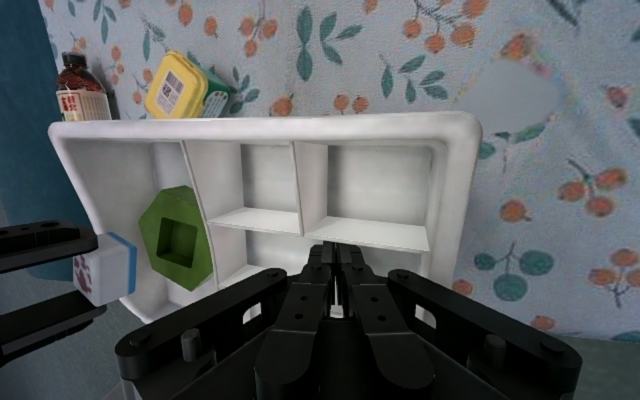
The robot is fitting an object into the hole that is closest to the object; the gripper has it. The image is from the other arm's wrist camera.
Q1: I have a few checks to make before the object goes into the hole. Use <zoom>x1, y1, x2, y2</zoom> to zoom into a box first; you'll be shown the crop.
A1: <zoom>30, 140, 240, 350</zoom>
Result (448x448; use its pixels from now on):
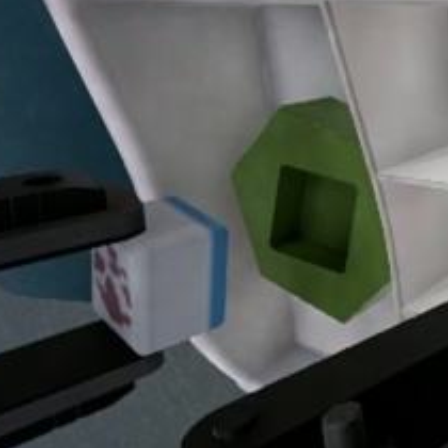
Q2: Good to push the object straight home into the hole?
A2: No. Swing the object's tail end 7 degrees down in the image and 10 degrees closer to the camera, pivoting on its leading end. Move the object 1.6 mm down in the image and 2.8 mm closer to the camera. Then push it straight in.
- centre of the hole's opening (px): (311, 218)
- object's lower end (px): (201, 257)
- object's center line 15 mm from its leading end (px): (132, 278)
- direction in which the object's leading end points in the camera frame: [0.53, -0.15, 0.83]
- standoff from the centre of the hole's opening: 32.3 mm
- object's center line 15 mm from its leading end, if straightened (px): (139, 282)
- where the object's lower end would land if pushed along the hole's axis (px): (303, 216)
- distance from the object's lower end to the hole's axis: 3.2 mm
